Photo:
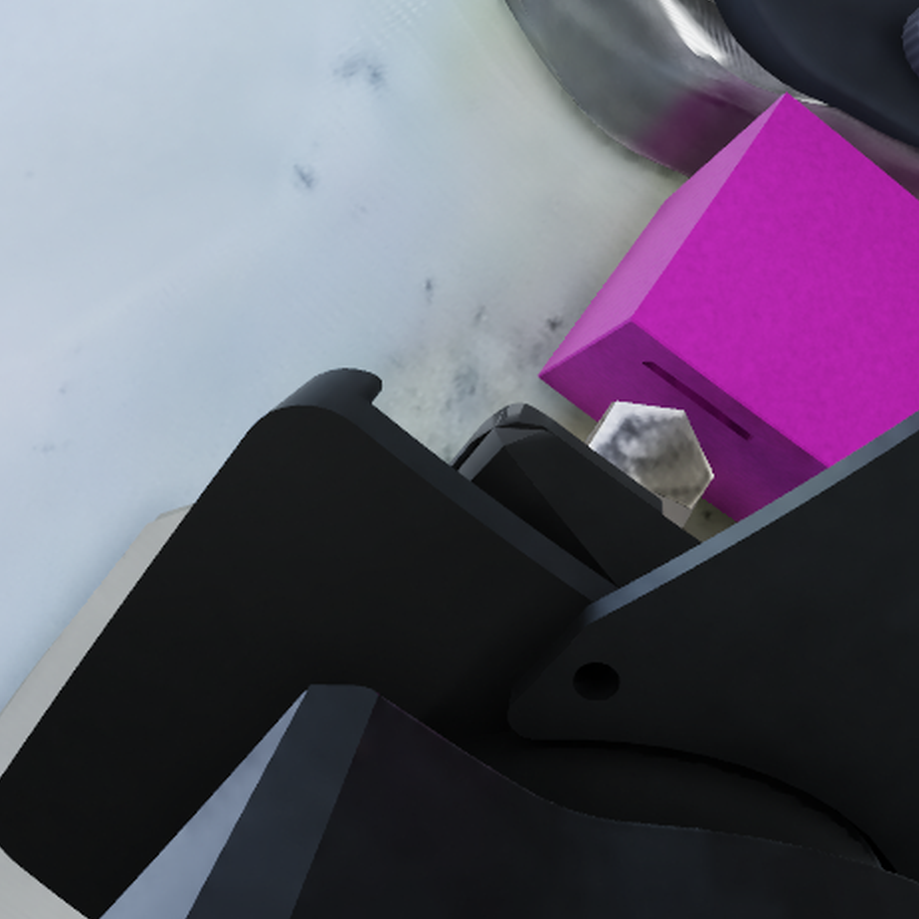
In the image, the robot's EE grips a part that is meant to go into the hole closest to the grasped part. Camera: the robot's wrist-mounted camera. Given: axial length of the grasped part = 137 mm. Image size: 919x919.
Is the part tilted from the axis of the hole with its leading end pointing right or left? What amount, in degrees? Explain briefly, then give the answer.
Leading end at (681, 411)
10 mm back along its center line: (655, 452)
If it were straight, that would be at (654, 452)
The difference has a component of 0.5 px right
At about 5.25 px/mm, that's 0.5 / 5.25 = 0.1 mm
Its rear end leans asin(0.1 / 10) = 1° that way, so its leading end points left
Final answer: left, 1 degree
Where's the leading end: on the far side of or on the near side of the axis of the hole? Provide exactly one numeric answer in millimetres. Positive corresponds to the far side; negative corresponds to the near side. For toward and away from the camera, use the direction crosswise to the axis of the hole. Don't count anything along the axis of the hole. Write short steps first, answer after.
Leading end at (681, 411), hole at (700, 401)
Gap along the axis ≈ 5.6 mm
Pushed straight in, it lands at (696, 388)
Its miss has a component of 8.9 px to the near side
Scale that way ≈ 1.61 px/mm
Offset = 8.9 / 1.61 = 5.5 mm
Final answer: -5.5
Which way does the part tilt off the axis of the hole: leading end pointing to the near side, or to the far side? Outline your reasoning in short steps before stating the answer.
Leading end at (681, 411)
10 mm back along its center line: (655, 452)
If it were straight, that would be at (654, 452)
The difference has a component of 0.8 px to the near side
At about 1.31 px/mm, that's 0.8 / 1.31 = 0.6 mm
Its rear end leans asin(0.6 / 10) = 3° that way, so its leading end points to the far side
Final answer: far side
